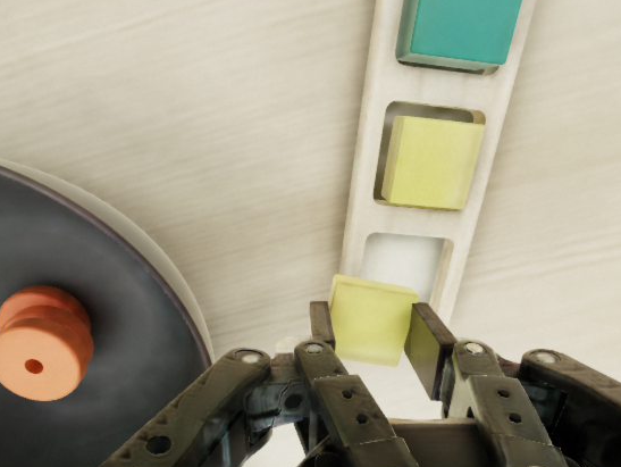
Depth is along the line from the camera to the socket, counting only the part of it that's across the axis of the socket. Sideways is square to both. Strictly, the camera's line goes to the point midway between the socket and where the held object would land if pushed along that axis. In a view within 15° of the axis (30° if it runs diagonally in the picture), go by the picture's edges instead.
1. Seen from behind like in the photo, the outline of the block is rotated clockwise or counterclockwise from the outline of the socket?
clockwise
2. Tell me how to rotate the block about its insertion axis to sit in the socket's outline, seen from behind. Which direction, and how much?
Counterclockwise, 6 degrees
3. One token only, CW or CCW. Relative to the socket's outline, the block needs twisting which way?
CCW
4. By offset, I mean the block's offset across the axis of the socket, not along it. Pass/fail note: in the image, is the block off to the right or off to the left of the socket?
Off to the left
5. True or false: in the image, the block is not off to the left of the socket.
False
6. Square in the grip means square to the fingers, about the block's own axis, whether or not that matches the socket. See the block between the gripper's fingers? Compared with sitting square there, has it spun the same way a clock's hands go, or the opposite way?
It has spun the same way as a clock's hands, by 10°.
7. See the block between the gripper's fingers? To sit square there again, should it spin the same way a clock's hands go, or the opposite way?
It should spin the opposite way to a clock's hands, by 10°.
